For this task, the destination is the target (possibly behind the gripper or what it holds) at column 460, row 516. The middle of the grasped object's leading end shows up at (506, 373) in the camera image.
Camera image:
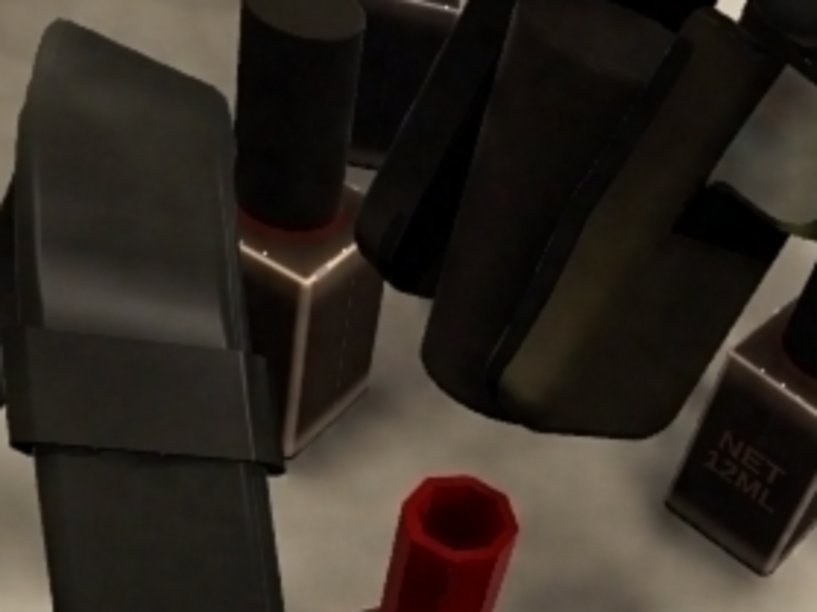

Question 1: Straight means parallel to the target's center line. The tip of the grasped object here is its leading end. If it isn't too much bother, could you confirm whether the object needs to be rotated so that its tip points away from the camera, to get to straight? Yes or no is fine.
Yes

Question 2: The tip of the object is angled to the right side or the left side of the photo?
It is angled to the left side.

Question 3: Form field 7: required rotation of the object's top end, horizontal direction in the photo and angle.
Left, 2.4°

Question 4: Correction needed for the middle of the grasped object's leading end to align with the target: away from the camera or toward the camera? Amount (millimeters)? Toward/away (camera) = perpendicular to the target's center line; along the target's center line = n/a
0.2 mm away
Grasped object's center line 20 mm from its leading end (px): (565, 194)
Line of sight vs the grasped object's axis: 56.9°
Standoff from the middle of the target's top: 22.7 mm
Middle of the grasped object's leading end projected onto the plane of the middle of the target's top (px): (466, 519)
